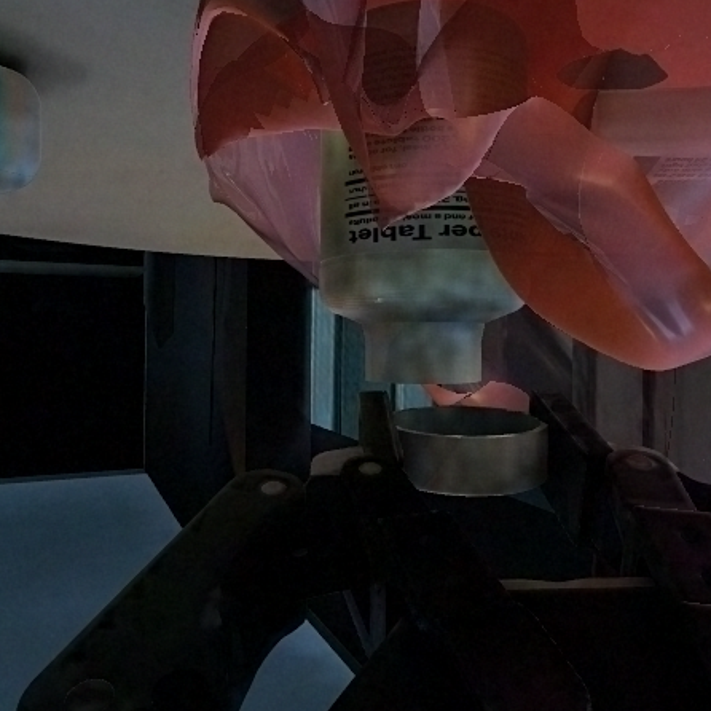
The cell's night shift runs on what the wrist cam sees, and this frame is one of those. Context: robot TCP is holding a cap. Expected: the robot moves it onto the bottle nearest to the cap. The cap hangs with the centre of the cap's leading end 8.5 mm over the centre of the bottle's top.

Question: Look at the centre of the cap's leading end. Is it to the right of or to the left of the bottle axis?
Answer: right

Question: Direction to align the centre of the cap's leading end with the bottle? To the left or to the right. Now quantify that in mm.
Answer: left, 10.2 mm

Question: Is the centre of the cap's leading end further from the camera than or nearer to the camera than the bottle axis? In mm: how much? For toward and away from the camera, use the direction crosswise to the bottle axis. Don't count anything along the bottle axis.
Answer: Can't tell exactly from this view: probably between 28.0 mm nearer and 3.0 mm nearer. A closer look or another angle would help.

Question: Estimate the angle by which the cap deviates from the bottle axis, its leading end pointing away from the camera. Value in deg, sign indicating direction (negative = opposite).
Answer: -4

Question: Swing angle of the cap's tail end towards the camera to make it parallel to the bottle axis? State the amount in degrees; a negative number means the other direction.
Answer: 4
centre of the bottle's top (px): [422, 379]
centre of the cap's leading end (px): [463, 419]
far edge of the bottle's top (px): [424, 376]
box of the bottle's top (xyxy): [366, 376, 480, 384]
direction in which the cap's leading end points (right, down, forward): [-0.01, -1.00, -0.05]
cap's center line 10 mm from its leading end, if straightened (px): [463, 460]
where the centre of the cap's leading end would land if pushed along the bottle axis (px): [463, 384]
